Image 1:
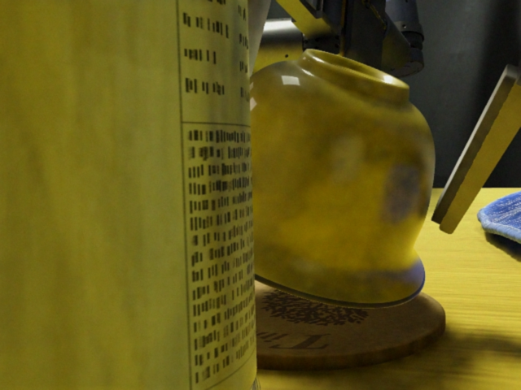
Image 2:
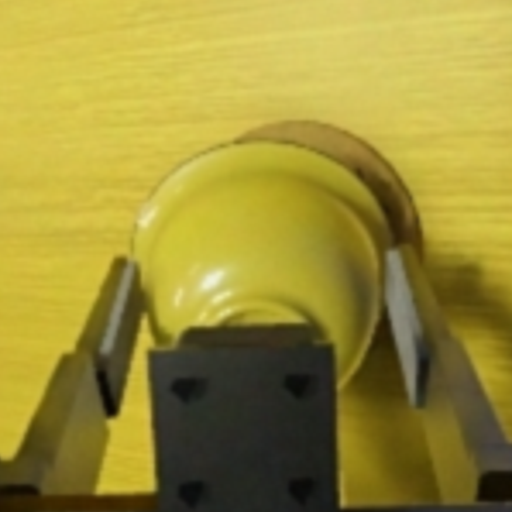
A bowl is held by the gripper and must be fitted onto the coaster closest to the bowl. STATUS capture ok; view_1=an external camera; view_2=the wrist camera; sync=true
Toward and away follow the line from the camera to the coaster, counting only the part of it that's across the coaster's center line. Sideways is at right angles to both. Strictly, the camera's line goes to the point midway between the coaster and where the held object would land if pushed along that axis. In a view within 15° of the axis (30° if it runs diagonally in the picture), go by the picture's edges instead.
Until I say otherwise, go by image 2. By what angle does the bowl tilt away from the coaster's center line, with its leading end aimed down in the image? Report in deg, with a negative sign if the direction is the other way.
-22

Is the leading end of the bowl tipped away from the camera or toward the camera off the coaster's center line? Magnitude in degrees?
away, 16 deg
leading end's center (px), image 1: (296, 225)
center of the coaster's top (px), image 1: (300, 303)
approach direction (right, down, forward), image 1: [0.02, 1.00, 0.08]
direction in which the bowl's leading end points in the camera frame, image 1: [-0.31, 0.87, 0.37]
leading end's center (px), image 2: (262, 267)
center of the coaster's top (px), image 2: (296, 247)
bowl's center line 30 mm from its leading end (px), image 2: (261, 310)
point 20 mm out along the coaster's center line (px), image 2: (273, 261)
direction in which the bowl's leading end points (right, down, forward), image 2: [0.02, -0.40, 0.92]
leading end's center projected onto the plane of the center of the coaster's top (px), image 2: (294, 248)
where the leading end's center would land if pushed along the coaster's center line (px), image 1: (297, 303)
